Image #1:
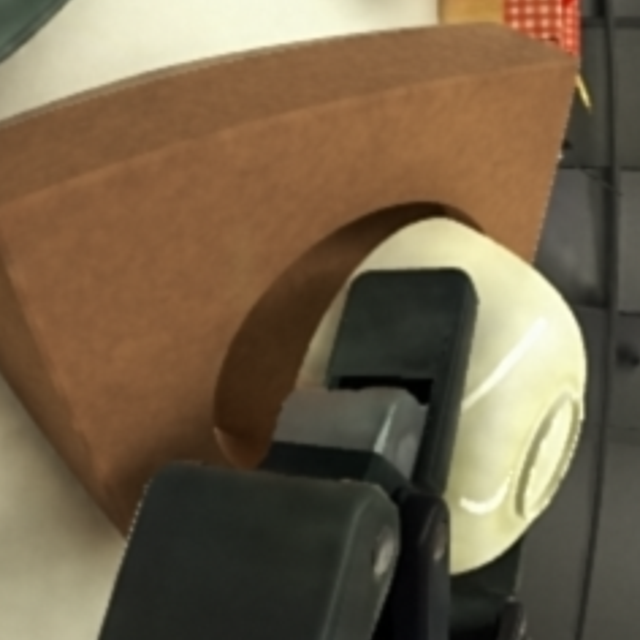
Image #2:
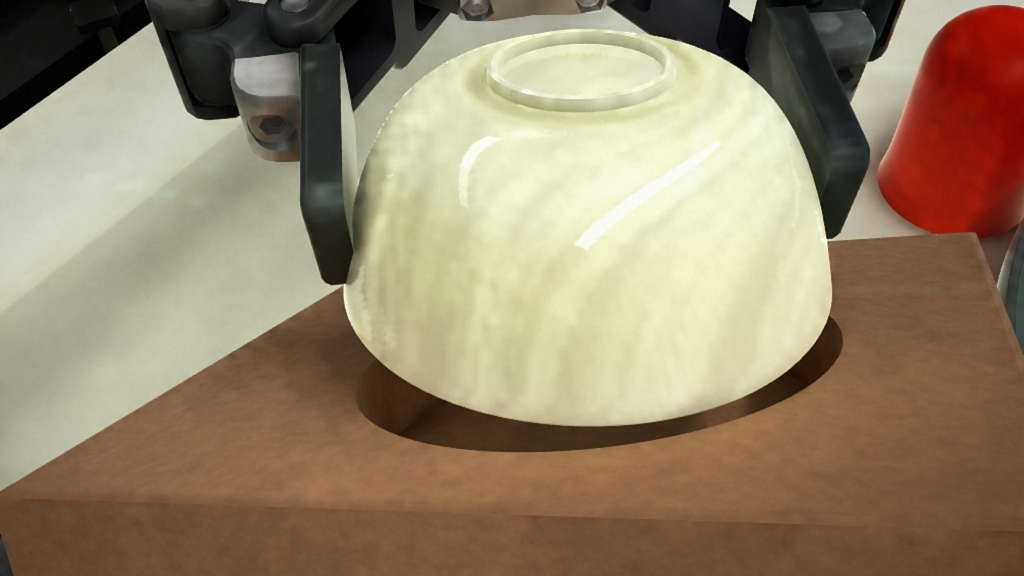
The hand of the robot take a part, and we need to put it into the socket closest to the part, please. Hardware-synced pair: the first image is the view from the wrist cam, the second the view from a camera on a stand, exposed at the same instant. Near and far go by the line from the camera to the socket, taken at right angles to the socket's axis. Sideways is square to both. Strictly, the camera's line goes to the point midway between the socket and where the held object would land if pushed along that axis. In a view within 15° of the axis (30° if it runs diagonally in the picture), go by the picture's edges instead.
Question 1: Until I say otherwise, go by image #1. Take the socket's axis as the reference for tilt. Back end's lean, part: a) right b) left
a
